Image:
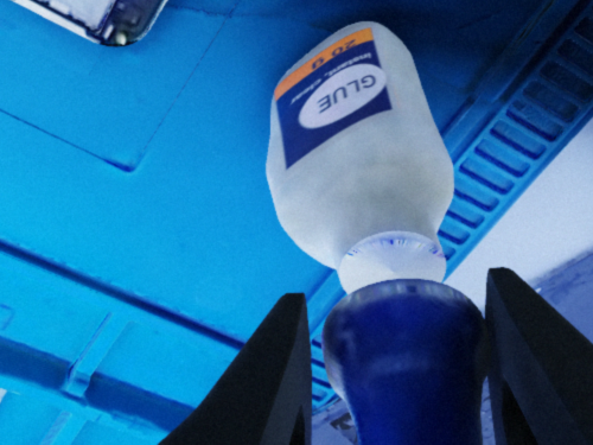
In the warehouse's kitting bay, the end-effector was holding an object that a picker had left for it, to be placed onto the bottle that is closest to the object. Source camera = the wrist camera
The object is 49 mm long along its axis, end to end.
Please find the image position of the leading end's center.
(403, 333)
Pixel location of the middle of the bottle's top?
(392, 272)
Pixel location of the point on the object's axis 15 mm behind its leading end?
(416, 422)
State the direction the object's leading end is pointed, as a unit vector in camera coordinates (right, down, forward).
[-0.06, -0.55, 0.83]
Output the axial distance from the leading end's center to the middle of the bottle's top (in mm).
21.4 mm
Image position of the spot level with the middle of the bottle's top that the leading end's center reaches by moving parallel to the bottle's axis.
(384, 239)
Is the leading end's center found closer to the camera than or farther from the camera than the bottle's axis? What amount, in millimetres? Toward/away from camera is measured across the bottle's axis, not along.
closer, 7.0 mm
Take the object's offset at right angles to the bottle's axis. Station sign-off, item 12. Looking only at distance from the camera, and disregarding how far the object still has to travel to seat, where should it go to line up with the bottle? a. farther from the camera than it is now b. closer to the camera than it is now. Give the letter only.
a
